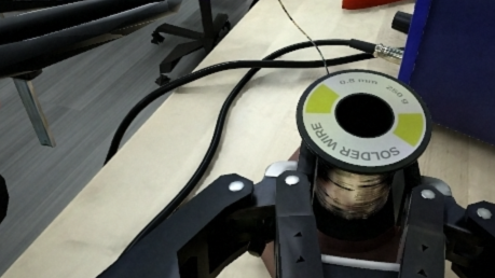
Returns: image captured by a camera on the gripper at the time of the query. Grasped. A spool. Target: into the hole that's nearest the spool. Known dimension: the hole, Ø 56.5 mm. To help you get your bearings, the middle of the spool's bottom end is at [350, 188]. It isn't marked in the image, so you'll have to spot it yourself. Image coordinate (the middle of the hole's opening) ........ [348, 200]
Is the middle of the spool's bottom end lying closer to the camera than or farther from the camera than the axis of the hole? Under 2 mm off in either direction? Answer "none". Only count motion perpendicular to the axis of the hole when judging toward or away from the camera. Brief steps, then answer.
Lower end at [350, 188], hole at [348, 200]
Gap along the axis ≈ 4.8 mm
Pushed straight in, it lands at [349, 194]
Its miss has a component of 5.7 px farther from the camera
Scale that way ≈ 1.64 px/mm
Offset = 5.7 / 1.64 = 3.5 mm
Answer: farther
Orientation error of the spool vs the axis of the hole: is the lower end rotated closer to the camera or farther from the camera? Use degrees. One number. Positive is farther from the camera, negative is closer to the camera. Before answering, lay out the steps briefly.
If it were straight, the spool would be seen about 39° from end-on
It's seen about 33° from end-on
Its upper end leans 39 - 33 = 6° closer to the camera, so its lower end points farther from the camera
Answer: 6
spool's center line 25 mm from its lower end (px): [356, 158]
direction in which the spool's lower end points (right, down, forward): [-0.09, 0.69, 0.72]
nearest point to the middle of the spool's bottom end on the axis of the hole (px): [349, 194]
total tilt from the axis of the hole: 6°
